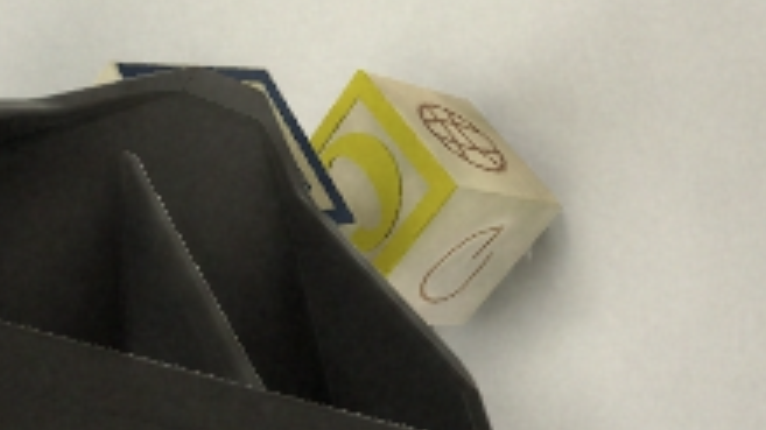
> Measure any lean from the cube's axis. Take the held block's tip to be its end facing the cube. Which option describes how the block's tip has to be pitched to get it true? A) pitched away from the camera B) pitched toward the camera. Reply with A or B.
B
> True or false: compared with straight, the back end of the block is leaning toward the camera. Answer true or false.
true
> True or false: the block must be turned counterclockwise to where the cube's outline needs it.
True
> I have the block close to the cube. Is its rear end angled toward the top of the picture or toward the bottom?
Bottom
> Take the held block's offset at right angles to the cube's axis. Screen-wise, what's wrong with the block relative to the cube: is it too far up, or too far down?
It's too far down on the screen.
